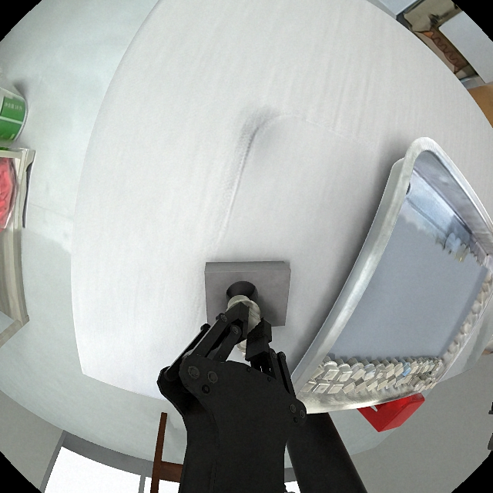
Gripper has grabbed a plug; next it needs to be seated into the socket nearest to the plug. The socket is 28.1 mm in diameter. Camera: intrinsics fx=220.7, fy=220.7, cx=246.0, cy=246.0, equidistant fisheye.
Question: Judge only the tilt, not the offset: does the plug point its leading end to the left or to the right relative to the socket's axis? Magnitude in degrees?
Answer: Left, 5°
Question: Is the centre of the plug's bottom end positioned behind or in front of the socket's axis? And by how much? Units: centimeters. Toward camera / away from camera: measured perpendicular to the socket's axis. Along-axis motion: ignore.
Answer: Behind, 0.4 cm
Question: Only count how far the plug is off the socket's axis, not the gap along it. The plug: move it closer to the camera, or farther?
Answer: Closer
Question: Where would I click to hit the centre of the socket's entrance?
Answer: x=242, y=295
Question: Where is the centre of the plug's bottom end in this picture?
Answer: x=239, y=304
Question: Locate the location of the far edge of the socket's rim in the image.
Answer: x=244, y=309
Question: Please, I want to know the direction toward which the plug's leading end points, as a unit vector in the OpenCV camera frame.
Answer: [-0.20, -0.25, 0.95]
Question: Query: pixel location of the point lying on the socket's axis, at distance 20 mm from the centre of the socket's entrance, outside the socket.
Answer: x=244, y=307
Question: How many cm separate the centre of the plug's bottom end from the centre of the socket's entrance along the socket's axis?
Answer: 0.7 cm
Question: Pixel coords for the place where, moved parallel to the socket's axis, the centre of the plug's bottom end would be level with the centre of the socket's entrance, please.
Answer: x=238, y=300
